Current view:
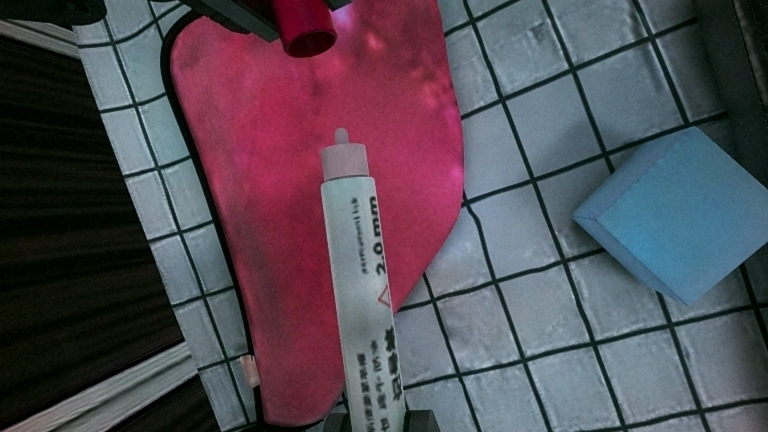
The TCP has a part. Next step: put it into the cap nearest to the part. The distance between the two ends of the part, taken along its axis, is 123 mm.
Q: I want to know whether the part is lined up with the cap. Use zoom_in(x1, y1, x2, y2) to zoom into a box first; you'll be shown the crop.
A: zoom_in(180, 0, 610, 430)
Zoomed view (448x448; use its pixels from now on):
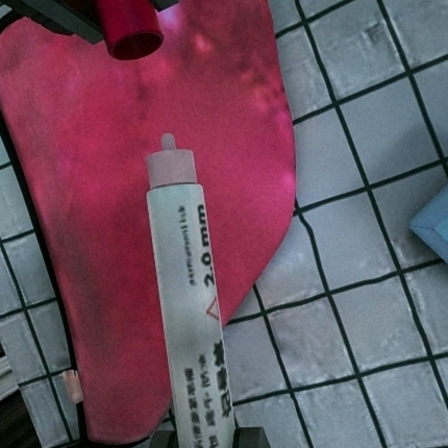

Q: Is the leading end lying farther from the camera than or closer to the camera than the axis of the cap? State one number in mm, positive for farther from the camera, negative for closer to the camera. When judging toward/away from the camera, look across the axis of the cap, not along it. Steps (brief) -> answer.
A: Leading end at [166, 133], cap at [137, 46]
Gap along the axis ≈ 26.7 mm
Pushed straight in, it lands at [136, 39]
Its miss has a component of 7.8 px closer to the camera
Scale that way ≈ 1.75 px/mm
Offset = 7.8 / 1.75 = 4.5 mm
So: -4.5

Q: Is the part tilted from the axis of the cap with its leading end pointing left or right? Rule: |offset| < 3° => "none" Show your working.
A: Leading end at [166, 133]
50 mm back along its center line: [191, 319]
If it were straight, that would be at [224, 310]
The difference has a component of 33.9 px left
At about 3.77 px/mm, that's 33.9 / 3.77 = 9.0 mm
Its back end leans asin(9.0 / 50) = 10° that way, so its leading end points right
So: Right

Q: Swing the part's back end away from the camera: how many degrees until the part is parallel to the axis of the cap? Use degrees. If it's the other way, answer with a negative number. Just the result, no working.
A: 2
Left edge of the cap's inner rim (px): [113, 54]
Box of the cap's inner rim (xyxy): [112, 33, 160, 59]
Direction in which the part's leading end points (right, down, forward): [-0.14, -0.99, 0.04]
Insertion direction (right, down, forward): [-0.31, -0.95, 0.01]
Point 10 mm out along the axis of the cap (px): [148, 80]
